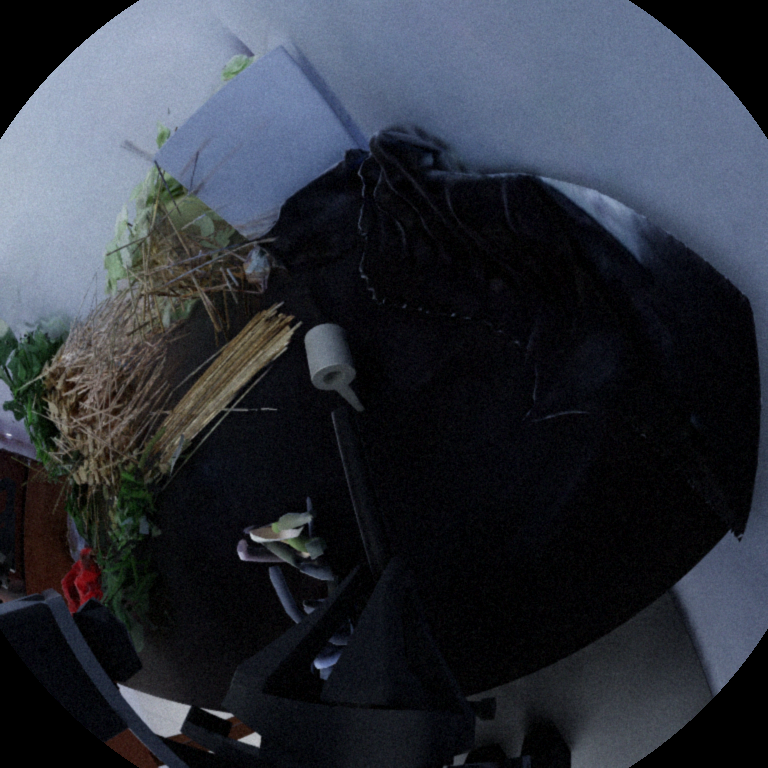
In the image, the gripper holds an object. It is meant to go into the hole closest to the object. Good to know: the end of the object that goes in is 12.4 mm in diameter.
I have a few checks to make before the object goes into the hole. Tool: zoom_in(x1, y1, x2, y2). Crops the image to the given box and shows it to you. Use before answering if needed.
zoom_in(270, 360, 410, 500)
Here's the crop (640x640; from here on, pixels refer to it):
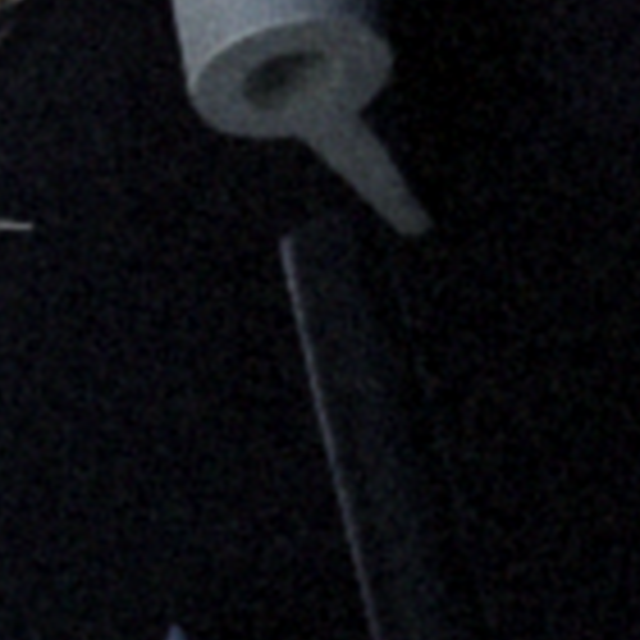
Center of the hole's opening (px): (293, 82)
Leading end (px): (332, 235)
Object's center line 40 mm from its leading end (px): (412, 557)
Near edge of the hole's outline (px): (286, 52)
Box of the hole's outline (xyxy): [241, 50, 344, 111]
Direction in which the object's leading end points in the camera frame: [-0.27, -0.82, 0.50]
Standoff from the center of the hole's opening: 21.0 mm
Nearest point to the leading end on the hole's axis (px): (328, 228)
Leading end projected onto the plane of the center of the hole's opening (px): (297, 90)
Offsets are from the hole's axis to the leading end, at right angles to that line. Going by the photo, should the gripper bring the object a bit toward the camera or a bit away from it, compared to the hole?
A bit toward the camera, 2.0 mm.
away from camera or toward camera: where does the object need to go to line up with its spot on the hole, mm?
toward camera, 2.0 mm
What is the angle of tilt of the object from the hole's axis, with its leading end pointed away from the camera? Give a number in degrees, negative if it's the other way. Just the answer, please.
0.4
